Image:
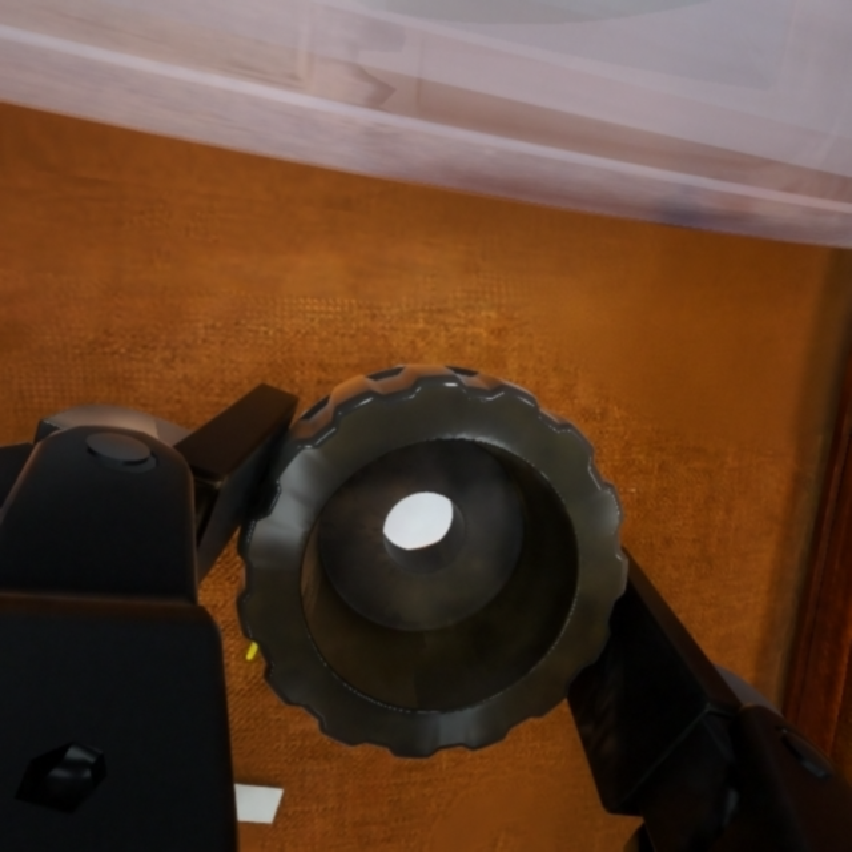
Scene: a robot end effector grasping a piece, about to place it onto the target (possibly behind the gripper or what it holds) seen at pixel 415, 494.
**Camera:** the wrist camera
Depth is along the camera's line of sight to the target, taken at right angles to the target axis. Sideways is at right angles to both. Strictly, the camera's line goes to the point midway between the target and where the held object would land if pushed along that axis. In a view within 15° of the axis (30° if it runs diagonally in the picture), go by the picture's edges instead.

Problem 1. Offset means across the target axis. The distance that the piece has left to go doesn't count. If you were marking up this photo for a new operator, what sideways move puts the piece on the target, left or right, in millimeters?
Right, 1.5 mm

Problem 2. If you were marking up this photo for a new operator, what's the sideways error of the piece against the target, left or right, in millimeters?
Left, 1.5 mm

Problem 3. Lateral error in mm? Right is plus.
-1.5 mm

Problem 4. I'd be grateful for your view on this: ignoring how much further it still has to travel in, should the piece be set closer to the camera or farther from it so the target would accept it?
closer

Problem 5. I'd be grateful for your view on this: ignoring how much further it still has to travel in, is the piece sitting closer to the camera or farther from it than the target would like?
farther

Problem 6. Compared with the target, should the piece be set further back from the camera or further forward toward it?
Further forward
